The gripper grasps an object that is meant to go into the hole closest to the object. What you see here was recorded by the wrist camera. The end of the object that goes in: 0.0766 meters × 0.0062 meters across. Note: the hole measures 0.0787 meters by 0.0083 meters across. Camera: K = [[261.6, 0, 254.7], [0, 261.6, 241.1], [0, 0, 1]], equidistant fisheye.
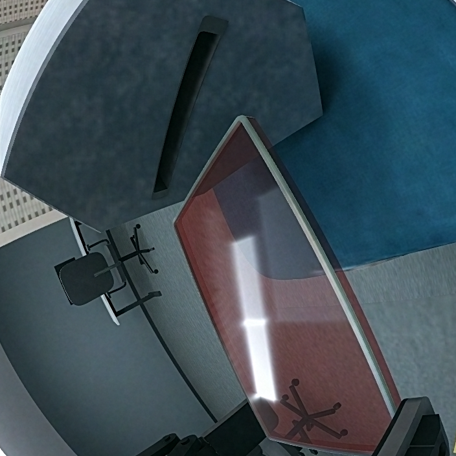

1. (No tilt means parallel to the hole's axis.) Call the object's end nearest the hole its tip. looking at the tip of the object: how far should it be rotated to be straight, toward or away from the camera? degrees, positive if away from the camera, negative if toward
-2.3°
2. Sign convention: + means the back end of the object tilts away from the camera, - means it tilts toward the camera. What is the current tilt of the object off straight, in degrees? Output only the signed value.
-2.3
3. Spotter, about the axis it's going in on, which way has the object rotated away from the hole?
Clockwise
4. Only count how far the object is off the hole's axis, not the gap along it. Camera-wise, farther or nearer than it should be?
Farther
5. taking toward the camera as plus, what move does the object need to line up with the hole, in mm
+19.5 mm
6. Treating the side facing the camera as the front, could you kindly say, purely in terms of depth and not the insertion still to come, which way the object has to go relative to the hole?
Toward the front
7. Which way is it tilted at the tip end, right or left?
right
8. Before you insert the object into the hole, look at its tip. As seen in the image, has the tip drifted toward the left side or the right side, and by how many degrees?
The right side, 10.5 degrees
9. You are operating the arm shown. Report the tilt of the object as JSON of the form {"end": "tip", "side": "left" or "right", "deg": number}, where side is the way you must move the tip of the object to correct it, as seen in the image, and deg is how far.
{"end": "tip", "side": "left", "deg": 10.5}
